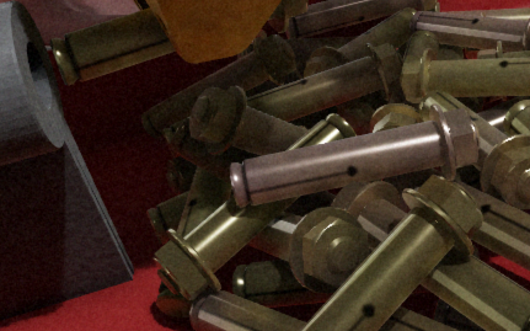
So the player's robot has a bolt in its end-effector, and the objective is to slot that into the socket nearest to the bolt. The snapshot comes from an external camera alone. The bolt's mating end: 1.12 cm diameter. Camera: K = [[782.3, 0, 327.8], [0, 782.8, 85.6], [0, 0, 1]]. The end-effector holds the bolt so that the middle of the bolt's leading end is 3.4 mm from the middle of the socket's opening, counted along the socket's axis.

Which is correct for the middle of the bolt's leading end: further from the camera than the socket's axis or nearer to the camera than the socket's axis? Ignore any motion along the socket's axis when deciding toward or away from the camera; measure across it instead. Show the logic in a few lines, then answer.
Leading end at (57, 63), socket at (39, 74)
Gap along the axis ≈ 3.4 mm
Pushed straight in, it lands at (41, 67)
Its miss has a component of 4.0 px further from the camera
Scale that way ≈ 0.96 px/mm
Offset = 4.0 / 0.96 = 4.2 mm
Final answer: further
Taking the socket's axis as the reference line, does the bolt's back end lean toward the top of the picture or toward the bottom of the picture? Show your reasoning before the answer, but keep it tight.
Leading end at (57, 63)
20 mm back along its center line: (144, 35)
If it were straight, that would be at (146, 40)
The difference has a component of 5.1 px toward the top of the picture
At about 4.44 px/mm, that's 5.1 / 4.44 = 1.1 mm
Its back end leans asin(1.1 / 20) = 3° that way, so its leading end points toward the bottom of the picture
Final answer: up
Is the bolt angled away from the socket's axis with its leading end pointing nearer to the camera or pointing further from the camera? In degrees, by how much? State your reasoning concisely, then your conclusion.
If it were straight, the bolt would be seen about 80° from end-on
It's seen about 91° from end-on
Its back end leans 91 - 80 = 11° further from the camera, so its leading end points nearer to the camera
Final answer: nearer, 11°
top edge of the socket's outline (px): (29, 40)
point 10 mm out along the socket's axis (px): (85, 62)
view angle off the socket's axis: 78°
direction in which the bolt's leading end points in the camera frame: [-0.89, 0.33, -0.31]
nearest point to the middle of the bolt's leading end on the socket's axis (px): (55, 70)
